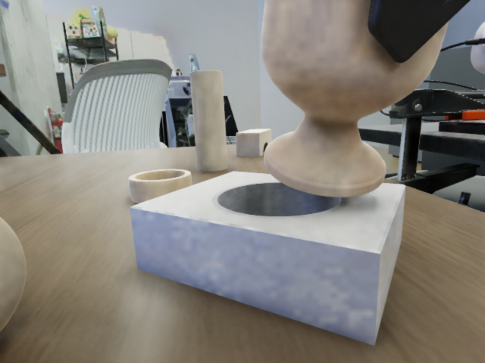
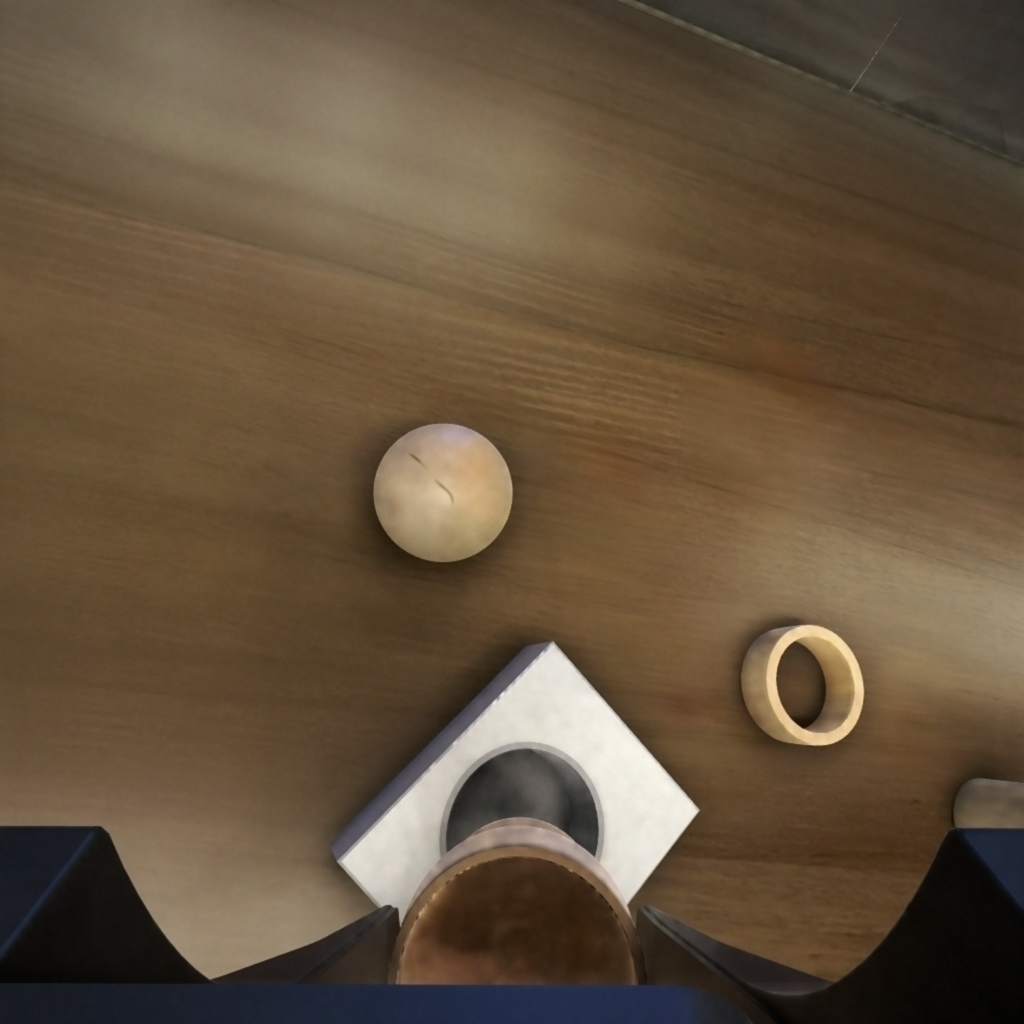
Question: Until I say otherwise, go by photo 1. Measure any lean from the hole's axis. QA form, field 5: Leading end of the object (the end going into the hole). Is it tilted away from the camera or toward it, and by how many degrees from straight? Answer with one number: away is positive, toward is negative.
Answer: 17.8°
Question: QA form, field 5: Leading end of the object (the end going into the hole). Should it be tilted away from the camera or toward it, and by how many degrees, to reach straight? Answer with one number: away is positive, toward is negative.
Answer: -17.8°
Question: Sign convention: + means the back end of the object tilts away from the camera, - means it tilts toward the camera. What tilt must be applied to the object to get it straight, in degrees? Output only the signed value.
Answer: +17.8
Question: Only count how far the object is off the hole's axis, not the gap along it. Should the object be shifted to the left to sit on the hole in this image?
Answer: Yes
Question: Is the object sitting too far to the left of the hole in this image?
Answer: No
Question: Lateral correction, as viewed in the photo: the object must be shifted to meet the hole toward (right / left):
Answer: Left
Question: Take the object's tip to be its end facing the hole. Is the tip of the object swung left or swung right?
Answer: It's swung left.
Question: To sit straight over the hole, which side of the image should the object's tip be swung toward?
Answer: Right
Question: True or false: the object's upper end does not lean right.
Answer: false
